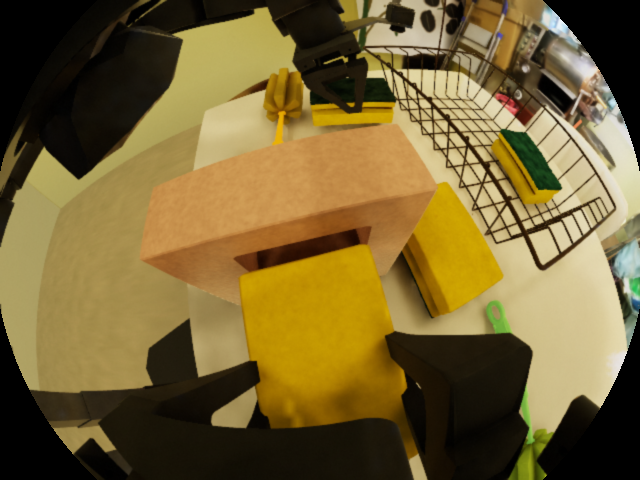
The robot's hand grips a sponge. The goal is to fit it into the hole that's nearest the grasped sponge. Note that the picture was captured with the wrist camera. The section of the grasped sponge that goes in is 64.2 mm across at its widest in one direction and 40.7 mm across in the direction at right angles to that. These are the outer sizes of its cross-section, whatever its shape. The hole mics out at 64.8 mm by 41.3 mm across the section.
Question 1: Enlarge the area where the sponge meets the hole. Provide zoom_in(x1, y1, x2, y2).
zoom_in(140, 180, 440, 480)
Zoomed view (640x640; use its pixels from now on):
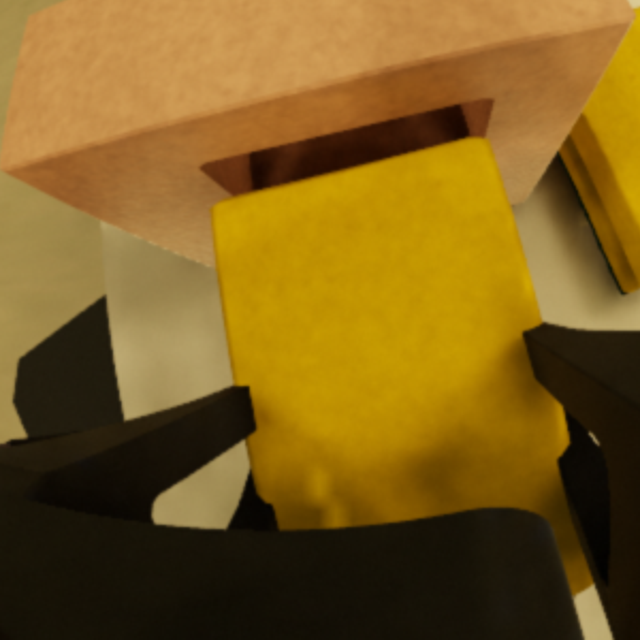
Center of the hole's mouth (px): (355, 166)
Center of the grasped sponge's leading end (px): (359, 190)
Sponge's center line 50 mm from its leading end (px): (402, 390)
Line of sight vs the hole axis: 69°
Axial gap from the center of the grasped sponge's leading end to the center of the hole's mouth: 4.2 mm
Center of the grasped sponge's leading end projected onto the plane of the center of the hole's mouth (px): (356, 175)
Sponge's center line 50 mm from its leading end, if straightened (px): (403, 391)
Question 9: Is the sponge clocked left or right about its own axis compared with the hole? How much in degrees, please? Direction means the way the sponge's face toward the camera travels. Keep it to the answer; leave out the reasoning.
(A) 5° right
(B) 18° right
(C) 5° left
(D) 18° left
C
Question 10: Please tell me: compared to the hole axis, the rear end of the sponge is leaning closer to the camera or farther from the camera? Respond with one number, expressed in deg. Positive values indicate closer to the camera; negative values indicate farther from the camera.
-1
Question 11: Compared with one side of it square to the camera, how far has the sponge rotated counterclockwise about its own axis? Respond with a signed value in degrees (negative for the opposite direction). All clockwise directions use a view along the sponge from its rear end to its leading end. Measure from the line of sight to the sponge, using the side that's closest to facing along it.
9
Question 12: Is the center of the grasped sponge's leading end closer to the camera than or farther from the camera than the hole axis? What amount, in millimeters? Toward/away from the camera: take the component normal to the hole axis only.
Farther, 6.0 mm
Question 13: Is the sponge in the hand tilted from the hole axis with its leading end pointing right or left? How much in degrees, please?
0°
